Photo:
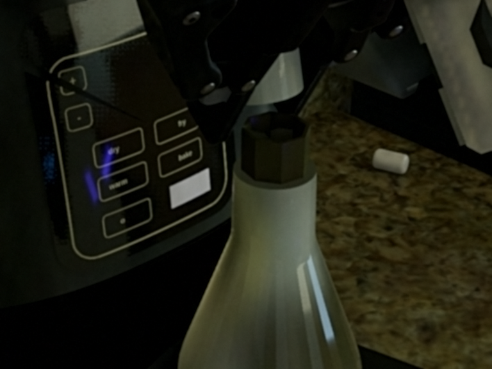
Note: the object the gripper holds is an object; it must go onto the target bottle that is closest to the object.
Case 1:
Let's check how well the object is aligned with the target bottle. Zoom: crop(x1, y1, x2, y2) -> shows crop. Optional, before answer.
crop(160, 0, 330, 170)
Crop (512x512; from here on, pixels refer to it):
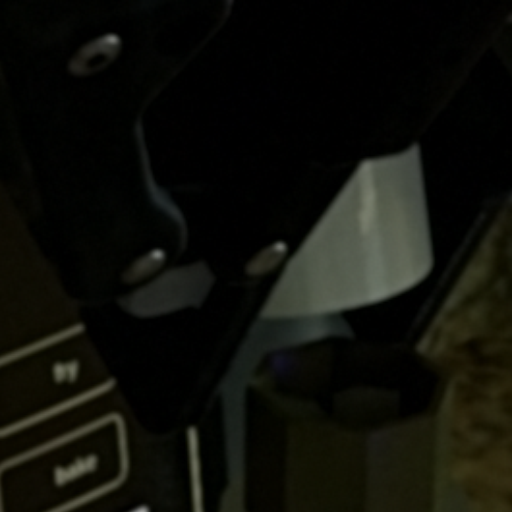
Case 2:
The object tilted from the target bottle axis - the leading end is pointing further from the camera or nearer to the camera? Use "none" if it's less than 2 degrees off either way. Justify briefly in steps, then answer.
Leading end at [303, 274]
10 mm back along its center line: [294, 194]
If it were straight, that would be at [305, 198]
The difference has a component of 5.3 px further from the camera
At about 3.62 px/mm, that's 5.3 / 3.62 = 1.5 mm
Its rear end leans asin(1.5 / 10) = 9° that way, so its leading end points nearer to the camera
Answer: Nearer
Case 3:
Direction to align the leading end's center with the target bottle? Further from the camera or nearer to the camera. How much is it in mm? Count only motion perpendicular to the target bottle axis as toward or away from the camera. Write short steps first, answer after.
Leading end at [303, 274], target bottle at [349, 383]
Gap along the axis ≈ 12.3 mm
Pushed straight on, it lands at [302, 365]
Its miss has a component of 17.1 px further from the camera
Scale that way ≈ 3.9 px/mm
Offset = 17.1 / 3.9 = 4.4 mm
Answer: 4.4 mm nearer
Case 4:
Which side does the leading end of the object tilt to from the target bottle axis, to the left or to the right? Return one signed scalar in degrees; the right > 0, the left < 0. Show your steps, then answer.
Leading end at [303, 274]
10 mm back along its center line: [294, 194]
If it were straight, that would be at [305, 198]
The difference has a component of 11.1 px to the left
At about 8.47 px/mm, that's 11.1 / 8.47 = 1.3 mm
Its rear end leans asin(1.3 / 10) = 7° that way, so its leading end points to the right
Answer: 7
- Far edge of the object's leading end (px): [307, 235]
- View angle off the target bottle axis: 62 degrees
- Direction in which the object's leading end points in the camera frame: [0.12, 0.92, 0.37]
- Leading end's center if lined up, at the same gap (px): [352, 291]
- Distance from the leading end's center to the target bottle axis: 7.3 mm
